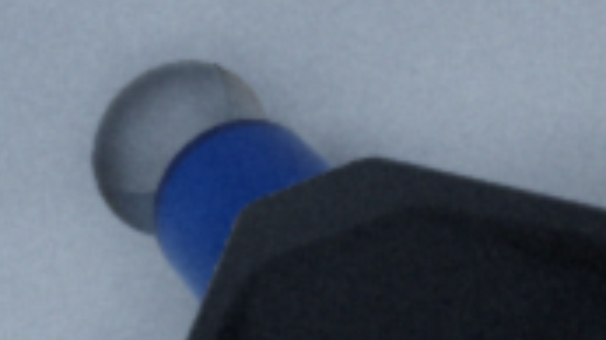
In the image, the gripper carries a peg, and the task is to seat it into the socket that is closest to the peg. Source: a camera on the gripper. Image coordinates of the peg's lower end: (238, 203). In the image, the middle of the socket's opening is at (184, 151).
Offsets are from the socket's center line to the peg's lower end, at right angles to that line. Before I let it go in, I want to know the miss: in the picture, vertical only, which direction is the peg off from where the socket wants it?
Down
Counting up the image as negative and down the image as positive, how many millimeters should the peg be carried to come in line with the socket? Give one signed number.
-2.6 mm
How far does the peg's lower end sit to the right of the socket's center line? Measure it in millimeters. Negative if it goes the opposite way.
2.5
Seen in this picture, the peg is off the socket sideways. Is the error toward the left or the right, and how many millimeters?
Toward the right, 2.5 mm
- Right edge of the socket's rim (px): (271, 142)
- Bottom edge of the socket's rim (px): (185, 238)
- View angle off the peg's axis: 29°
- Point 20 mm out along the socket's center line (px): (253, 223)
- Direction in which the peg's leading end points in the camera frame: [-0.37, -0.28, 0.89]
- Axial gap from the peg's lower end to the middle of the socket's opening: 8.2 mm
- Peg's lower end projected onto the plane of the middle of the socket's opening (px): (210, 175)
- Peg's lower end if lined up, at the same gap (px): (210, 178)
